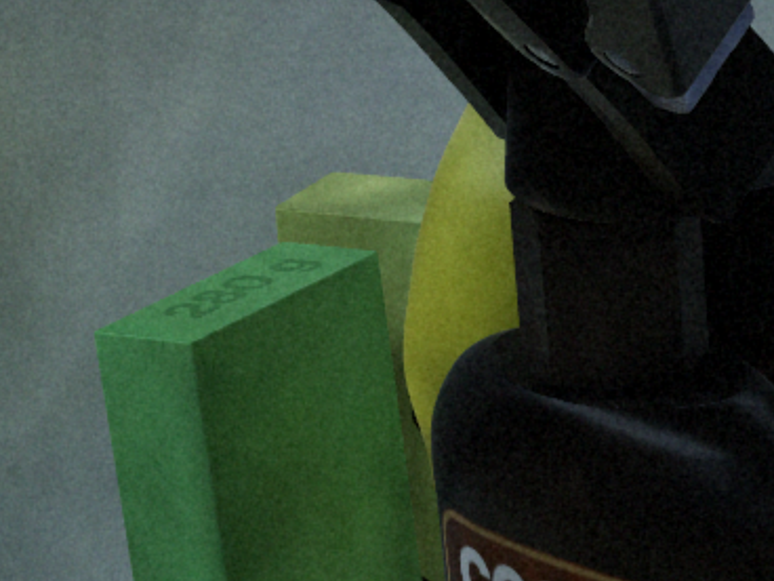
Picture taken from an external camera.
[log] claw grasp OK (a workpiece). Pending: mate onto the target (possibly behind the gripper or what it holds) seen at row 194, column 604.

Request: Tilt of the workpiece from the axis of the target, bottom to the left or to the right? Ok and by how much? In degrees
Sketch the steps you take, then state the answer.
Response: Bottom at [618, 186]
10 mm back along its center line: [621, 115]
If it were straight, that would be at [613, 114]
The difference has a component of 8.4 px to the right
At about 7.56 px/mm, that's 8.4 / 7.56 = 1.1 mm
Its upper end leans asin(1.1 / 10) = 6° that way, so its bottom points to the left
Final answer: left, 6°

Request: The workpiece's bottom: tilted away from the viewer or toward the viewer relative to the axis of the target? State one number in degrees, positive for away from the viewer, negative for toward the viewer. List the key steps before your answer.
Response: If it were straight, the workpiece would be seen about 72° from end-on
It's seen about 70° from end-on
Its upper end leans 72 - 70 = 2° toward the viewer, so its bottom points away from the viewer
Final answer: 2

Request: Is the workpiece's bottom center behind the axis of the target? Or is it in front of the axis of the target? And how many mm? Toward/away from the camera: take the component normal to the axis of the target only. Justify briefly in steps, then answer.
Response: Bottom at [618, 186], target at [604, 194]
Gap along the axis ≈ 2.2 mm
Pushed straight on, it lands at [619, 201]
Its miss has a component of 7.8 px toward the viewer
Scale that way ≈ 2.37 px/mm
Offset = 7.8 / 2.37 = 3.3 mm
Final answer: in front, 3.3 mm

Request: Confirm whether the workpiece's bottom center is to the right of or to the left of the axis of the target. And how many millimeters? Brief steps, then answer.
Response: Bottom at [618, 186], target at [604, 194]
Gap along the axis ≈ 2.2 mm
Pushed straight on, it lands at [619, 201]
Its miss has a component of 14.7 px to the right
Scale that way ≈ 7.48 px/mm
Offset = 14.7 / 7.48 = 2.0 mm
Final answer: right, 2.0 mm

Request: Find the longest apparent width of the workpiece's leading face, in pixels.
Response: 229 px

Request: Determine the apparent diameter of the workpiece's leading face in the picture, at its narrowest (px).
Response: 77 px
